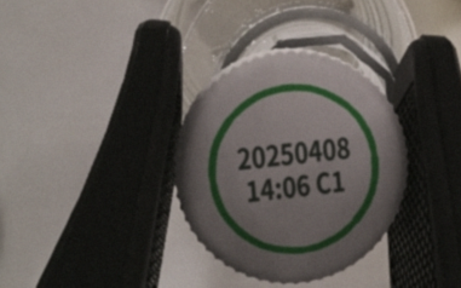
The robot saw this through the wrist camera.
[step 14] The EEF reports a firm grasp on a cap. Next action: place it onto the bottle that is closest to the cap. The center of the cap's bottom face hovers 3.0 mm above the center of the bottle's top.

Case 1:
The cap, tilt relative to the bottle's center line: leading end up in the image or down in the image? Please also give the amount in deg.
5° down
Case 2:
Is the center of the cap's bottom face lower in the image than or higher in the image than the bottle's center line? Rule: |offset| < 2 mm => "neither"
lower
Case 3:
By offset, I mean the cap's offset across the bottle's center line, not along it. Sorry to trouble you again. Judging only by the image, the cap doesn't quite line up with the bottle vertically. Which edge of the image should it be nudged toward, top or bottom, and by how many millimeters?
Top, 5.0 mm
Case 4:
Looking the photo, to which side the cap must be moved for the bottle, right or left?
Right
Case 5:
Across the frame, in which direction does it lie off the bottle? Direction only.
left
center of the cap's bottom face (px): (287, 155)
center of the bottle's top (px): (319, 116)
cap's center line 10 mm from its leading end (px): (292, 164)
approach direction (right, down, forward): [-0.17, -0.09, 0.98]
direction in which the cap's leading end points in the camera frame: [-0.17, -0.01, 0.99]
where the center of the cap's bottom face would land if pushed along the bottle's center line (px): (285, 150)
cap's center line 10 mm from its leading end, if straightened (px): (292, 170)
